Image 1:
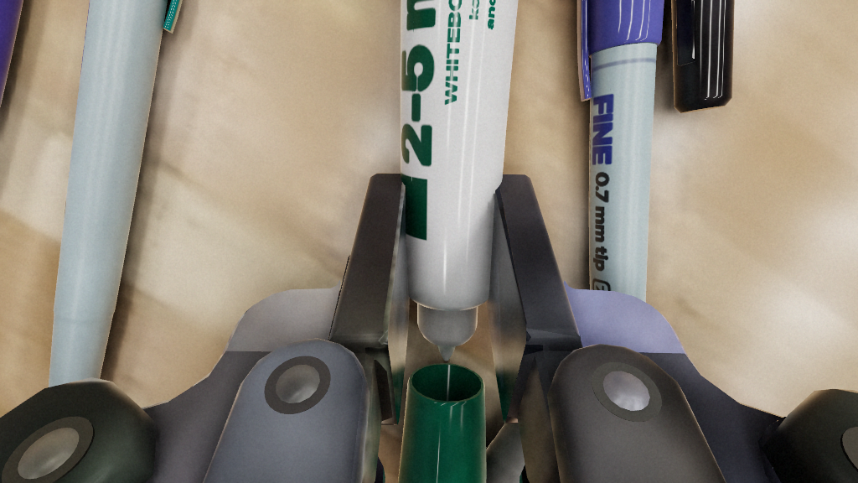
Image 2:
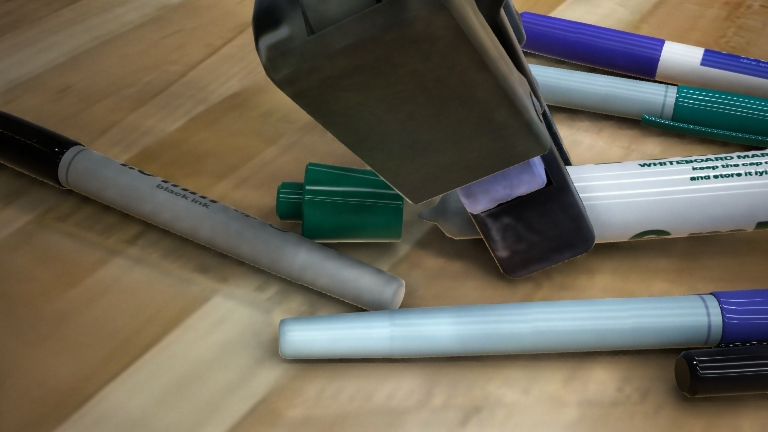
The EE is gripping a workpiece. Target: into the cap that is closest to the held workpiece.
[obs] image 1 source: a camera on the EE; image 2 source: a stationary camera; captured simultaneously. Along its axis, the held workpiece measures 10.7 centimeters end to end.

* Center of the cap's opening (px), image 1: (446, 381)
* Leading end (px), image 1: (446, 359)
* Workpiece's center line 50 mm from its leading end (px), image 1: (458, 101)
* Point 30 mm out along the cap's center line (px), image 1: (454, 235)
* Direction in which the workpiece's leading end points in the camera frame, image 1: [-0.03, 0.94, 0.33]
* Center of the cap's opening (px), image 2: (402, 207)
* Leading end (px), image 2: (418, 215)
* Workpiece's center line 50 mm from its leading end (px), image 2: (640, 198)
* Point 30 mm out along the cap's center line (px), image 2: (534, 213)
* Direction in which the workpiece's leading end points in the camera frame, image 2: [-0.99, 0.08, 0.08]
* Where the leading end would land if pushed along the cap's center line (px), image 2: (402, 215)
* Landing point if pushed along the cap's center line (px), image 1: (445, 375)

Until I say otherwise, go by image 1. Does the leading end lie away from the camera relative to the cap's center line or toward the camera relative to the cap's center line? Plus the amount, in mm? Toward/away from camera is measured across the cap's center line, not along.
Away, 2.3 mm

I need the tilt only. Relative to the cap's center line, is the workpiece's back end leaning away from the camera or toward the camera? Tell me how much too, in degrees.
Toward, 8°

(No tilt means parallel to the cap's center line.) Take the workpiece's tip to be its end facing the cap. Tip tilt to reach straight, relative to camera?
8° toward the camera.

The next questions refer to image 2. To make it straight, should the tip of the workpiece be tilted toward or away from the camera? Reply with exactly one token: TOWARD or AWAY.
TOWARD

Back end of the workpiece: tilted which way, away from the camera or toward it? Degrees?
Toward the camera, 4°
